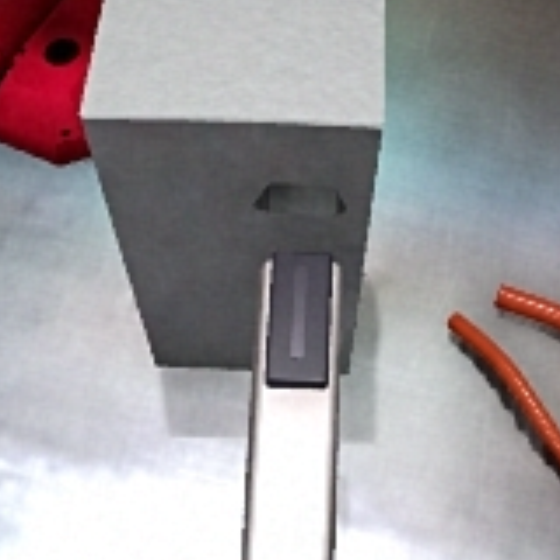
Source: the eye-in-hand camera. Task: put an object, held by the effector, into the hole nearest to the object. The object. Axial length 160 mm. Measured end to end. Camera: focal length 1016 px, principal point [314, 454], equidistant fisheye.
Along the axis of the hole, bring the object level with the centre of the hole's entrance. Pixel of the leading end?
[304, 206]
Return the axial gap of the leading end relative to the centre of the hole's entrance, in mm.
13
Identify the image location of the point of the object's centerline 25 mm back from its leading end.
[295, 377]
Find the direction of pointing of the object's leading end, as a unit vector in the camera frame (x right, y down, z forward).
[0.04, -0.95, 0.31]
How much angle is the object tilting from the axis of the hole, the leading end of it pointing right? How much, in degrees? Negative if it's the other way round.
0
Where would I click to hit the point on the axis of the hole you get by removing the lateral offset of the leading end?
[296, 254]
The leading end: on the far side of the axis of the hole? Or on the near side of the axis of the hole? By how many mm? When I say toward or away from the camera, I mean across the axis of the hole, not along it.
2 mm to the far side
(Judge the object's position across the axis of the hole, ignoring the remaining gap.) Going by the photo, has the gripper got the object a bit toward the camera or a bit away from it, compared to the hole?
A bit away from the camera, 2 mm.
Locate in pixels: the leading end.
[301, 260]
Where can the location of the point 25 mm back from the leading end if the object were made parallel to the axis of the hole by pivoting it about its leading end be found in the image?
[294, 377]
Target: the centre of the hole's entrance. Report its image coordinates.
[300, 199]
